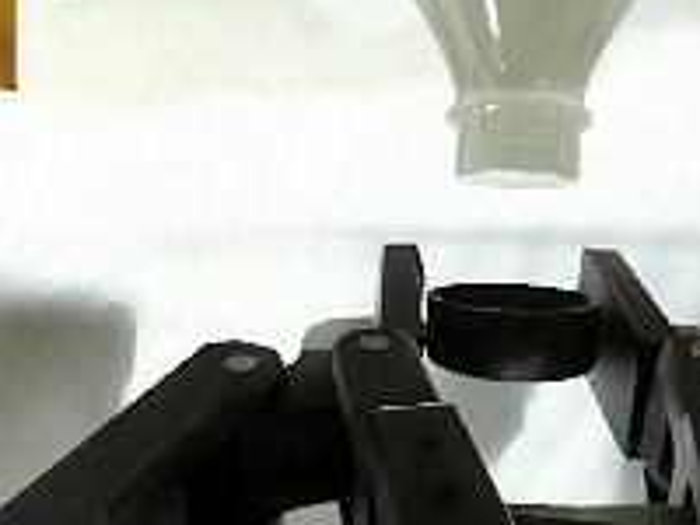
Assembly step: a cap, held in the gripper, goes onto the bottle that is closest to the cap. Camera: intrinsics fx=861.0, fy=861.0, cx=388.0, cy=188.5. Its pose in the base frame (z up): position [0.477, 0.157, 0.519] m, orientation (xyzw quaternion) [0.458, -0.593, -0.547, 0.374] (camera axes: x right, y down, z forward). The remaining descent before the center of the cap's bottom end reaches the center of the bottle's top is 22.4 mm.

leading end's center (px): (512, 295)
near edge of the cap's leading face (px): (511, 312)
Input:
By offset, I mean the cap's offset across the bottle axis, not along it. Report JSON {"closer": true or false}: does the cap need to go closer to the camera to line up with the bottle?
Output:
{"closer": false}
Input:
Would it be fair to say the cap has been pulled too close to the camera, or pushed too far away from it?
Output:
pulled
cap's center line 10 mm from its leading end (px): (510, 352)
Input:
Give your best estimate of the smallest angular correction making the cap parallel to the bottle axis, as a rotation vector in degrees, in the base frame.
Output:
[1, 10, 0]
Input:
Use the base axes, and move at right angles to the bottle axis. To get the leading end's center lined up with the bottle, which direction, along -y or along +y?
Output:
+y
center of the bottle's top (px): (515, 182)
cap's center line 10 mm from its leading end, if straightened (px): (509, 353)
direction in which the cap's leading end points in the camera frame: [0.03, -1.00, -0.05]
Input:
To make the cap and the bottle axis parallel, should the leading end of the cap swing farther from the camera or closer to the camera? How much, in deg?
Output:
10.3° farther
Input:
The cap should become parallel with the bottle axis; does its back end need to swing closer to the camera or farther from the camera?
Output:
closer
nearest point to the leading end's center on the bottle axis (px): (511, 296)
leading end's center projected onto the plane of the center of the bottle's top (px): (517, 169)
